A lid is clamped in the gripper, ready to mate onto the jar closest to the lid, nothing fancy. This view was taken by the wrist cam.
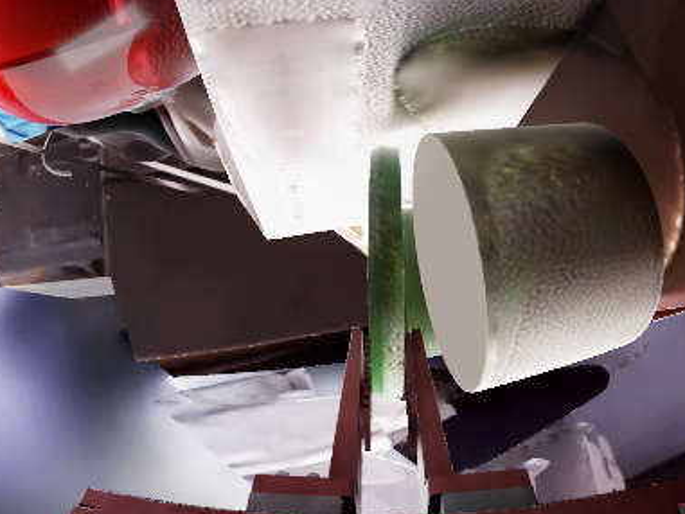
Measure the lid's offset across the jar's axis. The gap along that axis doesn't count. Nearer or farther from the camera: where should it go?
nearer

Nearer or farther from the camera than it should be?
farther

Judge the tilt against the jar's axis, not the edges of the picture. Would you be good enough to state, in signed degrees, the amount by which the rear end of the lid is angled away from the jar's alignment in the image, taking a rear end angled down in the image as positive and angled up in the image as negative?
-9°

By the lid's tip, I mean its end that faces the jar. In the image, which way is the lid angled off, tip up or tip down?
Tip down

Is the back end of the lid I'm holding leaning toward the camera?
No.

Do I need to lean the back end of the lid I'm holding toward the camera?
Yes.
